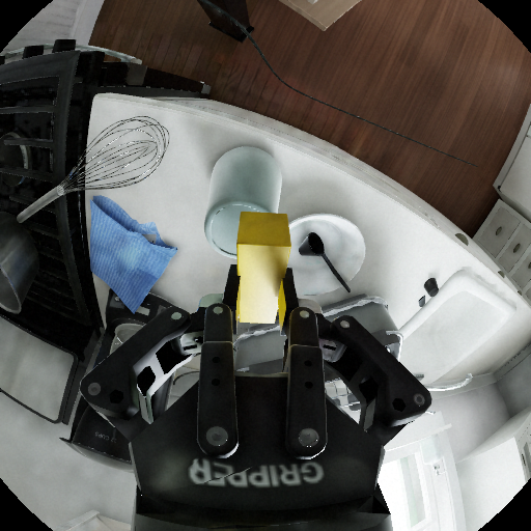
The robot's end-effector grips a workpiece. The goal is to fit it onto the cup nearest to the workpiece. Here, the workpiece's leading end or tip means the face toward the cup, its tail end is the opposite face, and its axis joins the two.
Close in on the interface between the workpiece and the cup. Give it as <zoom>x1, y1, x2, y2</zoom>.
<zoom>150, 170, 350, 370</zoom>
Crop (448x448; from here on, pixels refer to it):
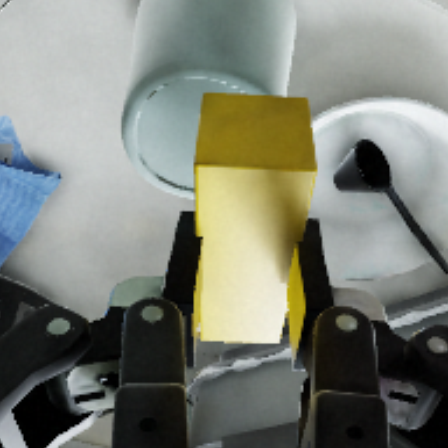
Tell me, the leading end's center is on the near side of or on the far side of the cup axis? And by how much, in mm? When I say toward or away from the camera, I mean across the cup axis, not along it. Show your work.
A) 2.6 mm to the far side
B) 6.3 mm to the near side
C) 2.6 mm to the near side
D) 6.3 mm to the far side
Leading end at (246, 202), cup at (200, 137)
Gap along the axis ≈ 32.3 mm
Pushed straight on, it lands at (246, 146)
Its miss has a component of 6.4 px to the far side
Scale that way ≈ 2.42 px/mm
Offset = 6.4 / 2.42 = 2.6 mm
Final answer: A
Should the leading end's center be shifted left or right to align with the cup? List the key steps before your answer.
Leading end at (246, 202), cup at (200, 137)
Gap along the axis ≈ 32.3 mm
Pushed straight on, it lands at (246, 146)
Its miss has a component of 46.6 px right
Scale that way ≈ 2.85 px/mm
Offset = 46.6 / 2.85 = 16.4 mm
Final answer: left
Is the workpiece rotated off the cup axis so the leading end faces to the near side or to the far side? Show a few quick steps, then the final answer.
If it were straight, the workpiece would be seen about 38° from end-on
It's seen about 48° from end-on
Its tail end leans 48 - 38 = 10° to the far side, so its leading end points to the near side
Final answer: near side
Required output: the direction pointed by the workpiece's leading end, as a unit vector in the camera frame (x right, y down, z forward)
[-0.01, -0.75, 0.66]
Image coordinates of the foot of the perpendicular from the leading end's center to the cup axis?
(193, 192)
